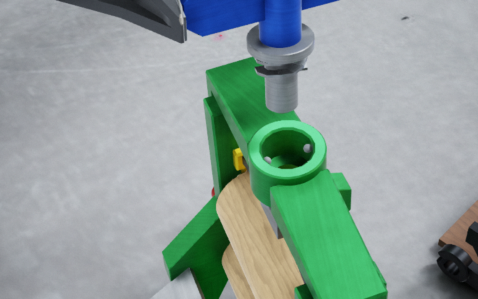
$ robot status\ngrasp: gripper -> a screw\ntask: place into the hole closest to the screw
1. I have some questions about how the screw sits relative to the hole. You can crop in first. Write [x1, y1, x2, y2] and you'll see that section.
[170, 0, 410, 240]
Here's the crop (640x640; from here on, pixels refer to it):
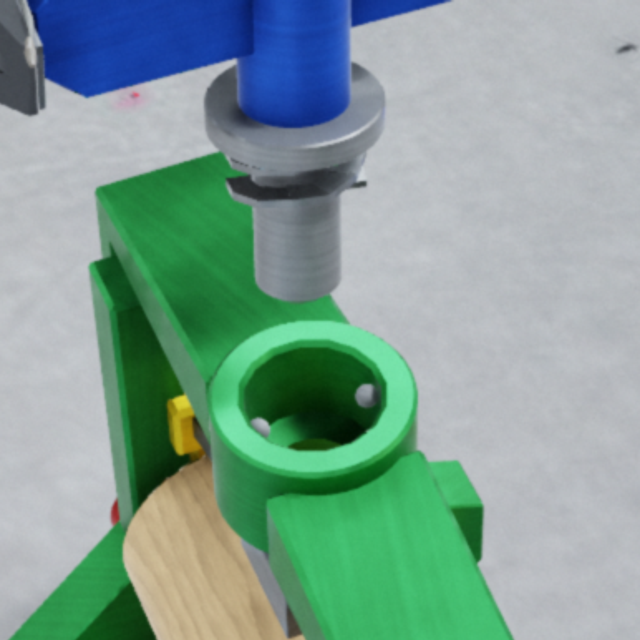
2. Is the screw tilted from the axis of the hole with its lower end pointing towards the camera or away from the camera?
Towards
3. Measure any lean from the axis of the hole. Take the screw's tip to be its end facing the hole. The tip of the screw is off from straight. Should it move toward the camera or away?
away
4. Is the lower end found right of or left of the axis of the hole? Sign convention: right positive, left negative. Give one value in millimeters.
-1.4
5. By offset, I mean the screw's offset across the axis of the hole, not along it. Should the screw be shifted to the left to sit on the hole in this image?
No
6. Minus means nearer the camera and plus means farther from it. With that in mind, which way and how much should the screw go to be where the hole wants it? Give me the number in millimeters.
-4.6 mm
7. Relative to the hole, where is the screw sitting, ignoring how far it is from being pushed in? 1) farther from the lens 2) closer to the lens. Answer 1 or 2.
1
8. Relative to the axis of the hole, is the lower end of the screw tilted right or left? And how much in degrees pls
Left, 1°
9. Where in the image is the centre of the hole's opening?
(312, 394)
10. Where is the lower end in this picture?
(298, 284)
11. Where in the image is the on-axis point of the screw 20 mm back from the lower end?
(295, 163)
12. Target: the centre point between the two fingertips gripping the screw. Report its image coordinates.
(321, 18)
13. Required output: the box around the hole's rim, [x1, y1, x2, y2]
[242, 342, 382, 448]
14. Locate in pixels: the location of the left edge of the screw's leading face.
(255, 286)
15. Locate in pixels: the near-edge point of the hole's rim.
(315, 449)
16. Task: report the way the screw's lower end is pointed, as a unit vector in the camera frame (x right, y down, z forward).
[0.04, 0.79, 0.62]
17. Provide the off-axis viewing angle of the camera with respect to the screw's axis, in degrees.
54°
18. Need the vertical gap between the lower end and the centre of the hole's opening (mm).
18.0 mm
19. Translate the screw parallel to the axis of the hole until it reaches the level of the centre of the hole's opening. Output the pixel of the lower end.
(302, 371)
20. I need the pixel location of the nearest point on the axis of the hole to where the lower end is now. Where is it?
(309, 308)
